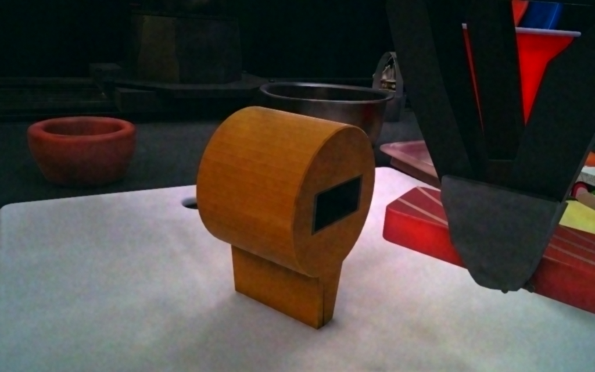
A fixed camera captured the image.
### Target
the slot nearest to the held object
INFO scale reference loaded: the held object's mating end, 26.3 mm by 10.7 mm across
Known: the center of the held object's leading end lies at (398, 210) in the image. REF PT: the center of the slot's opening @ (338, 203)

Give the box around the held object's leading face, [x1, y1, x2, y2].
[379, 184, 416, 237]

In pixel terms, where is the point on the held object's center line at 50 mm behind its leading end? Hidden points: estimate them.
(565, 262)

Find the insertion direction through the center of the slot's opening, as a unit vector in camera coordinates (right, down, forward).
[-0.81, -0.24, 0.54]

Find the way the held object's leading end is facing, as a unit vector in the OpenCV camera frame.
[-0.81, -0.26, 0.53]

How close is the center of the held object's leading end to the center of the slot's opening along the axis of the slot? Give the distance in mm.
22 mm

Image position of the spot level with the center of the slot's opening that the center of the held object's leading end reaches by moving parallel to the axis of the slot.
(342, 193)

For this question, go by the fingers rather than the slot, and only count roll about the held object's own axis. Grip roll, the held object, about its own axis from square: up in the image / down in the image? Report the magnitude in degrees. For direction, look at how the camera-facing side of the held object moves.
down, 2°

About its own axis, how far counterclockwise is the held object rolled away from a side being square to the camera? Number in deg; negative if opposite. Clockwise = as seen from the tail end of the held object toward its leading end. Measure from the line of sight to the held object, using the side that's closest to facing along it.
+25

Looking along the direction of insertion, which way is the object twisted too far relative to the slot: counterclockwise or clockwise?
counterclockwise

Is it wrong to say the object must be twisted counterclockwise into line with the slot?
Yes

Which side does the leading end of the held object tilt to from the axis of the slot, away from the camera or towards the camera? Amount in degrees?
0°

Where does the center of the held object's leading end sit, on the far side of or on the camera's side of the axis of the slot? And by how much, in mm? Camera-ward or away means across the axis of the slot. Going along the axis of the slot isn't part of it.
0 mm

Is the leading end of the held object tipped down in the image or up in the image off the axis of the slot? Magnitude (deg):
up, 1°
